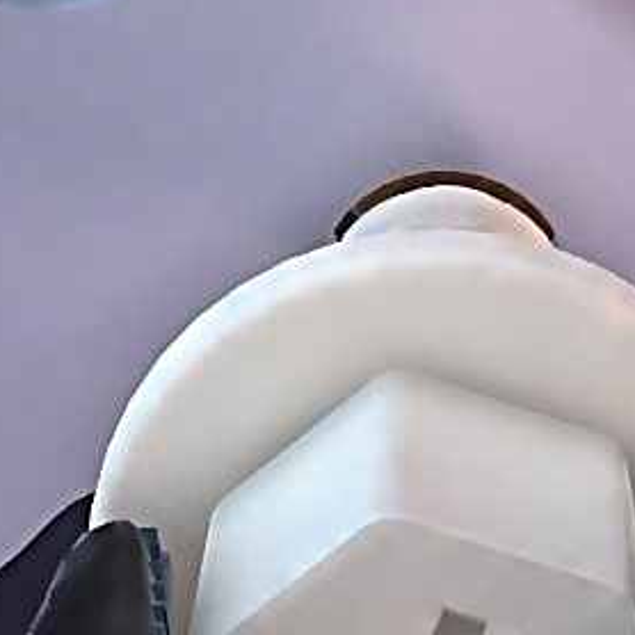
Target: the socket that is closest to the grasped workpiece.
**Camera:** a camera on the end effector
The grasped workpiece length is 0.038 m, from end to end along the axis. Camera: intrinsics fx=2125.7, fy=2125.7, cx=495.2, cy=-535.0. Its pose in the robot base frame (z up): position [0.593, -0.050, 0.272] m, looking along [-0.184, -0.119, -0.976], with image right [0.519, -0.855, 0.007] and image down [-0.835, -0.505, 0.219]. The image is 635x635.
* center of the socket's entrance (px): (443, 283)
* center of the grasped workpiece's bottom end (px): (439, 277)
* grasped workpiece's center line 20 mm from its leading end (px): (431, 487)
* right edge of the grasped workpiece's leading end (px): (548, 280)
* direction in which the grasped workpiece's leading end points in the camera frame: [-0.01, -0.15, 0.99]
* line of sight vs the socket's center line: 34°
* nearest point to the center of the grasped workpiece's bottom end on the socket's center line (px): (442, 338)
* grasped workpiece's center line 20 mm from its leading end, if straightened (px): (432, 512)
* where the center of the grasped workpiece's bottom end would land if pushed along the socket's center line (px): (441, 225)

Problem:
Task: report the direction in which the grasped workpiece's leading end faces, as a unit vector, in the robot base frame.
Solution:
[-0.06, -0.04, -1.00]

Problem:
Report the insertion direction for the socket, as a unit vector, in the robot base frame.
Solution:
[0.00, 0.00, -1.00]

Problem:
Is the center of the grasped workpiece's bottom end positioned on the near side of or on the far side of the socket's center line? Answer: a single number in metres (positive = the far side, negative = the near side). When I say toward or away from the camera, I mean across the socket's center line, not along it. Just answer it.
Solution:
-0.0040

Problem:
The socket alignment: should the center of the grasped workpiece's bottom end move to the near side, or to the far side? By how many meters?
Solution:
0.0040 m to the far side

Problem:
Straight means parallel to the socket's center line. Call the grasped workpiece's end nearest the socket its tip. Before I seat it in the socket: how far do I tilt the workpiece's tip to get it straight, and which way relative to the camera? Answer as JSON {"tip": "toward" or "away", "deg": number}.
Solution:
{"tip": "toward", "deg": 4}

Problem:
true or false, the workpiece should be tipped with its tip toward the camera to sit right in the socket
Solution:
true

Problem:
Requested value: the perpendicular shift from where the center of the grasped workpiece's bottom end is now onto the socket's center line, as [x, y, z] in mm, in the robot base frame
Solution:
[-3.4, -2.2, 0.0]

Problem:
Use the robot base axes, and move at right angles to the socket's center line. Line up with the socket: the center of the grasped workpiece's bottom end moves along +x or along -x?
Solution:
-x
